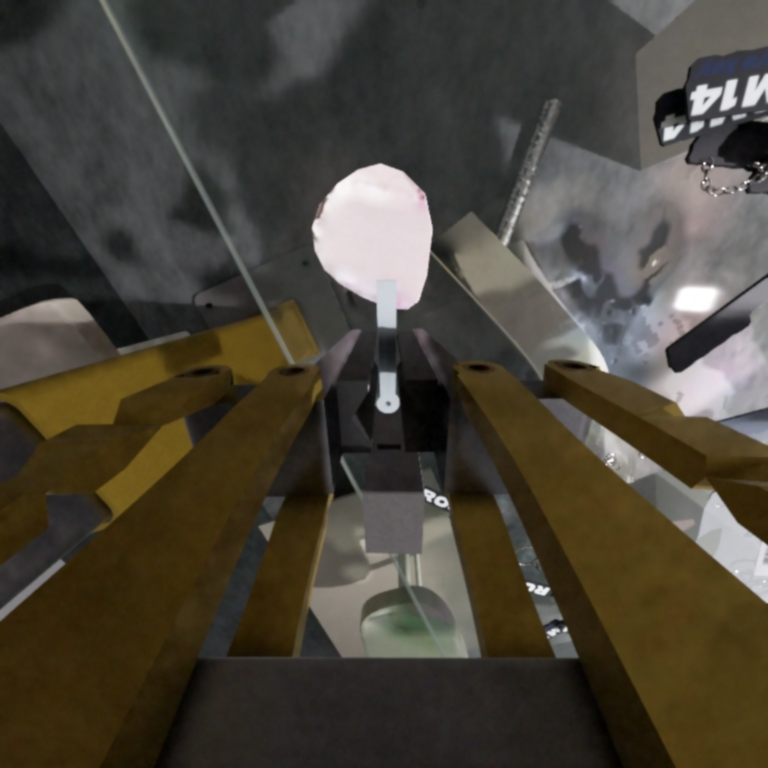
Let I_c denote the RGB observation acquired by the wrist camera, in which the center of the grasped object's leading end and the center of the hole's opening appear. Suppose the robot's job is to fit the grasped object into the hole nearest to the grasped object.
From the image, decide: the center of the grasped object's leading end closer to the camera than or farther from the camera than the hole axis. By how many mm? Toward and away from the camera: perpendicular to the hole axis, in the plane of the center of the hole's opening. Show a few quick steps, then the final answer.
Leading end at (388, 411), hole at (388, 446)
Gap along the axis ≈ 26.2 mm
Pushed straight in, it lands at (388, 453)
Its miss has a component of 6.4 px closer to the camera
Scale that way ≈ 1.01 px/mm
Offset = 6.4 / 1.01 = 6.3 mm
Final answer: 6.3 mm closer
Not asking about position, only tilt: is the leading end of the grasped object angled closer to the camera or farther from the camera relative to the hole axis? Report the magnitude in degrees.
8 degrees farther
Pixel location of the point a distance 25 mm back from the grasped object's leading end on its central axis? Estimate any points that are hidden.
(387, 369)
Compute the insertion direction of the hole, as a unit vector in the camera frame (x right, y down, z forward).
[0.01, 0.93, 0.36]
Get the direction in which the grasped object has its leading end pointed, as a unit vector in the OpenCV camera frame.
[0.02, 0.87, 0.49]
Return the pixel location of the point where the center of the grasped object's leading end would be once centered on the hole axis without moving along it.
(388, 406)
